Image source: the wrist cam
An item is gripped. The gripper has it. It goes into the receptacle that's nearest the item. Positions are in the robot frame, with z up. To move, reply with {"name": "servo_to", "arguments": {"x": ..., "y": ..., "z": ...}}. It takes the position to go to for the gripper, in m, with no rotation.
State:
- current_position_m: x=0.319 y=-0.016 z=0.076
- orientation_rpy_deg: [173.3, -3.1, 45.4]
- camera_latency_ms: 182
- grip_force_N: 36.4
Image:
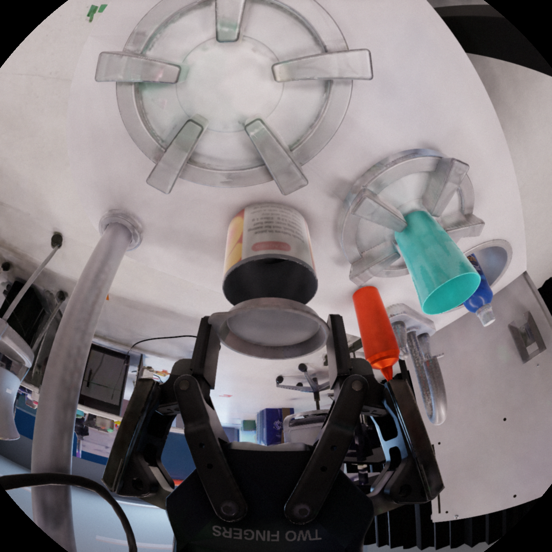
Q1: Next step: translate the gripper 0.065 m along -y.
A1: {"name": "servo_to", "arguments": {"x": 0.319, "y": -0.081, "z": 0.076}}
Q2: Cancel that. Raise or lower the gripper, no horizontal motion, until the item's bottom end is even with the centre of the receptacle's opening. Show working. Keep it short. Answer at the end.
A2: Now at x=0.319 y=-0.016 z=0.076
Move by x=0.000 y=0.000 z=-0.025
x: 0.319 + 0.000 = 0.319
y: -0.016 + 0.000 = -0.016
z: 0.076 - 0.025 = 0.051
Final answer: {"name": "servo_to", "arguments": {"x": 0.319, "y": -0.016, "z": 0.051}}
